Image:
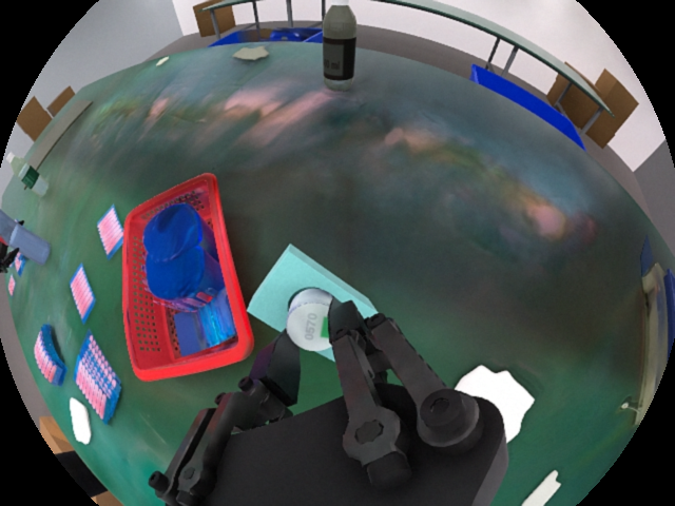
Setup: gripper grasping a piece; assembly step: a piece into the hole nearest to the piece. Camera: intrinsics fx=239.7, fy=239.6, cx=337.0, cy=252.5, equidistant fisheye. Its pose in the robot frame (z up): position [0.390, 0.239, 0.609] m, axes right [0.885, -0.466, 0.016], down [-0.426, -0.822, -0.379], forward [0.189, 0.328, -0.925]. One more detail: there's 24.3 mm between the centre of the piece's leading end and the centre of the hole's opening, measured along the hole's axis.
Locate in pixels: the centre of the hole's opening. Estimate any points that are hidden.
(310, 308)

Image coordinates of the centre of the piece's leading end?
(315, 312)

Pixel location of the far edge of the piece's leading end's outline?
(318, 334)

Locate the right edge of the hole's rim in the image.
(333, 305)

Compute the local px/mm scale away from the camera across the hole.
1.2

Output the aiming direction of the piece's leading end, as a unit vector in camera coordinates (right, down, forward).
[-0.05, -0.18, 0.98]

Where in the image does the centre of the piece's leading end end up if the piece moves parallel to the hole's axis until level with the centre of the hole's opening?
(312, 297)

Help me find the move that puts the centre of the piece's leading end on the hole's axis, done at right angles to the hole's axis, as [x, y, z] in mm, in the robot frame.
[-5.2, -6.0, -5.1]

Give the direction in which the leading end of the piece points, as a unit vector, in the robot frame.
[0.22, 0.49, -0.84]

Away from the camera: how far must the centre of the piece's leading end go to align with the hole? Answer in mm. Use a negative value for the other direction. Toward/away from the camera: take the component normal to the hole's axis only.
9

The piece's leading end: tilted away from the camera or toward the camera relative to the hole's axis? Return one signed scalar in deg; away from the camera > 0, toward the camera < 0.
2.9

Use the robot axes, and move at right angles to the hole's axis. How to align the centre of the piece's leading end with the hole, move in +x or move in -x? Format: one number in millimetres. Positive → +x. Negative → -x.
-5

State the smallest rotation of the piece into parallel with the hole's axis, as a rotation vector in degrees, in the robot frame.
[5, 4, 3]

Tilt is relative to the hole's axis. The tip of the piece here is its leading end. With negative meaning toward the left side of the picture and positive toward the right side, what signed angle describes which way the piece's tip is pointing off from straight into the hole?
+6.1°

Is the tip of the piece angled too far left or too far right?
Too far right
